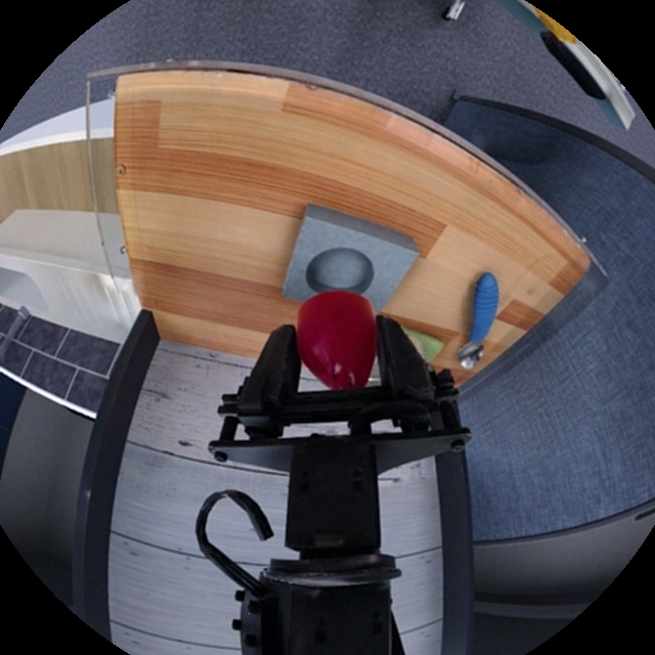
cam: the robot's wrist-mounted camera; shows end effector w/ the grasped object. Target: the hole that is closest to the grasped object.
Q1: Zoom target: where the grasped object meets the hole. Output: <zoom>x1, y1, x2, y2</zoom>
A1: <zoom>210, 210, 430, 430</zoom>
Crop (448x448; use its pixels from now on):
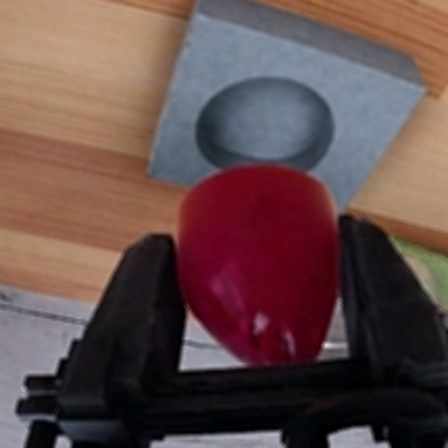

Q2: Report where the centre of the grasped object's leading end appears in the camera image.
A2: [256, 218]

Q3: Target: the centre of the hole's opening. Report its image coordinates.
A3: [265, 134]

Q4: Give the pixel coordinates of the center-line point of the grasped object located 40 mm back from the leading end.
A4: [262, 358]

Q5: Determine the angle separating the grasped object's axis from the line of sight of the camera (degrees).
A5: 51°

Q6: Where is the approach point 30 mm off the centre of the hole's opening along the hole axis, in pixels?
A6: [268, 205]

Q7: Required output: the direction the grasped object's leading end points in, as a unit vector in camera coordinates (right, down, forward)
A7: [-0.02, -0.80, 0.59]

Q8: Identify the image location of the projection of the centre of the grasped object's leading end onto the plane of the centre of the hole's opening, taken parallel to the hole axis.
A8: [254, 136]

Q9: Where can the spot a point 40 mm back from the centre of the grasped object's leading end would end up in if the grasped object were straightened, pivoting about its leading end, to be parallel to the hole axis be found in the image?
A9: [259, 354]

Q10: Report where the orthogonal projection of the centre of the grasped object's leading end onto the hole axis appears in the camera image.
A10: [268, 217]
